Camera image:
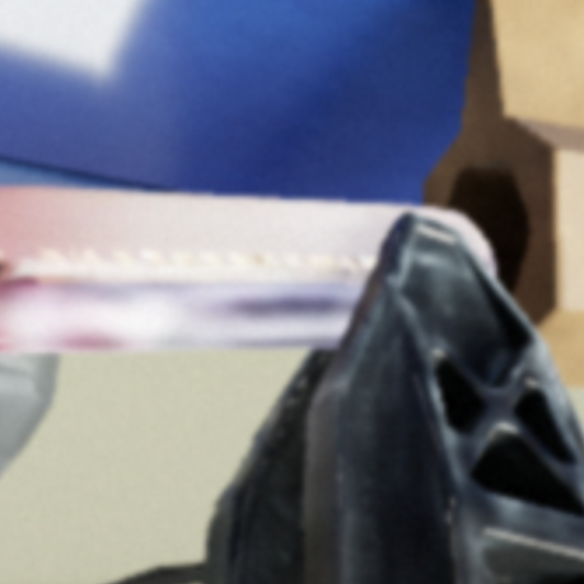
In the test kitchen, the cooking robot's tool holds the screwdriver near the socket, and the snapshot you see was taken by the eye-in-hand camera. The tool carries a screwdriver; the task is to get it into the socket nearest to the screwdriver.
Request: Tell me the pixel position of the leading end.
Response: (468, 276)
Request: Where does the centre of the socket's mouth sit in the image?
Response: (481, 236)
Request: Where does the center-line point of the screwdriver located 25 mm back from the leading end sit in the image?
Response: (303, 273)
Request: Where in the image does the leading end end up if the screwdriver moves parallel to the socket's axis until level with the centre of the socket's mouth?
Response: (478, 277)
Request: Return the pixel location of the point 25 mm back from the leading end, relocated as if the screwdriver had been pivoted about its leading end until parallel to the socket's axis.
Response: (291, 263)
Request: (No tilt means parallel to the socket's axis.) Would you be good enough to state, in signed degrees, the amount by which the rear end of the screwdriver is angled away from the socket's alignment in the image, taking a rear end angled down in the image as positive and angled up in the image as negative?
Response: +2°
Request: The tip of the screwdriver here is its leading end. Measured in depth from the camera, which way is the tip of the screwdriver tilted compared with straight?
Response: Away from the camera
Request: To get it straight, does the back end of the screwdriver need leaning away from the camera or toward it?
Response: Away from the camera
